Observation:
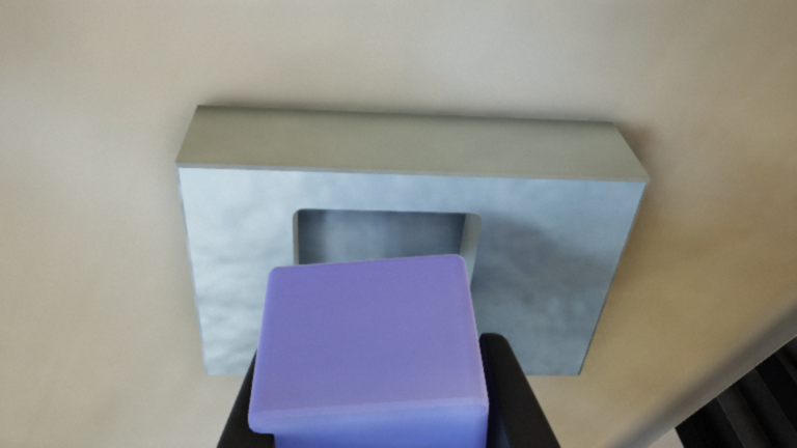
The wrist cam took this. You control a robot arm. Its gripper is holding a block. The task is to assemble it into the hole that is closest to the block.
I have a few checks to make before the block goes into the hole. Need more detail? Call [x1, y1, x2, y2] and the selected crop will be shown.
[130, 58, 520, 448]
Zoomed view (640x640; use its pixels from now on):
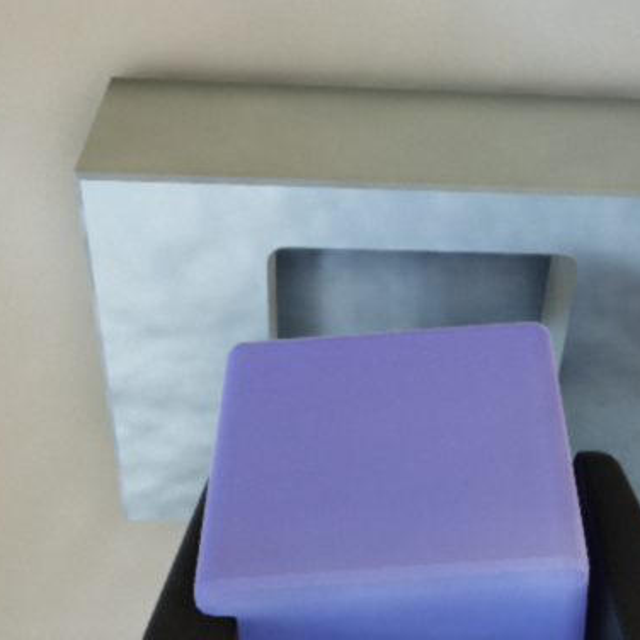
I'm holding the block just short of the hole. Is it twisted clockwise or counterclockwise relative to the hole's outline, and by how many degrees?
Counterclockwise, 8 degrees.
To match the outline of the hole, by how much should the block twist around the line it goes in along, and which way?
Clockwise, 8°.
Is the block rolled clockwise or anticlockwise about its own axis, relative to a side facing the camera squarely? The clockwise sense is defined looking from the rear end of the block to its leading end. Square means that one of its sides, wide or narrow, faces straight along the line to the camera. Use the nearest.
anticlockwise
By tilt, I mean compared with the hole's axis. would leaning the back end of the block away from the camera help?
no
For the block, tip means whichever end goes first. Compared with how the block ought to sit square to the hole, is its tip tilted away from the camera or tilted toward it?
Toward it
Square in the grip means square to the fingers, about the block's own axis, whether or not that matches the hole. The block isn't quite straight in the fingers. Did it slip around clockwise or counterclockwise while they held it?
It slipped around counterclockwise, 8 degrees.
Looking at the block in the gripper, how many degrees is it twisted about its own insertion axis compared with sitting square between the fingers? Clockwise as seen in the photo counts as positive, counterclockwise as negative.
-8°
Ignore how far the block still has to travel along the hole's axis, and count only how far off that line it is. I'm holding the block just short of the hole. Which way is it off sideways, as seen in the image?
Left.
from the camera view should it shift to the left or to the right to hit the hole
to the right
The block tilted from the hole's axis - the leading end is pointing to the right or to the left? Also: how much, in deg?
1 degree right
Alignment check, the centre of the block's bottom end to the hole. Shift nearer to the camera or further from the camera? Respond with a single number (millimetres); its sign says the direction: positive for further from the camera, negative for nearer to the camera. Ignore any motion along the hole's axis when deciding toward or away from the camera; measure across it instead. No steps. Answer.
0.6
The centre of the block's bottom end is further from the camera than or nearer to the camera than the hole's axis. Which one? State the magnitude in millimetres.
0.6 mm nearer
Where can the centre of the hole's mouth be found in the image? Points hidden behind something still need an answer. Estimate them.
[415, 375]
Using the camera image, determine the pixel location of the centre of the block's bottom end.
[400, 431]
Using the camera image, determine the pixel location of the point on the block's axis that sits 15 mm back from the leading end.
[403, 567]
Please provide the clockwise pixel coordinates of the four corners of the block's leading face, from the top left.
[224, 334], [548, 311], [544, 511], [278, 530]
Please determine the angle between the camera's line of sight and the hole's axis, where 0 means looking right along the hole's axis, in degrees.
42
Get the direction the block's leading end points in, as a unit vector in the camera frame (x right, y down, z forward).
[-0.04, -0.68, 0.73]
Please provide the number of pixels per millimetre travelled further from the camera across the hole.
7.2
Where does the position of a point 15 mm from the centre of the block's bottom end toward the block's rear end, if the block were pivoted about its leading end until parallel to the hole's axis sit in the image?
[405, 556]
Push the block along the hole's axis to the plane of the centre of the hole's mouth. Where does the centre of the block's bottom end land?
[397, 371]
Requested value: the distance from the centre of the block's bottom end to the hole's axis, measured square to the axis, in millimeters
1.9
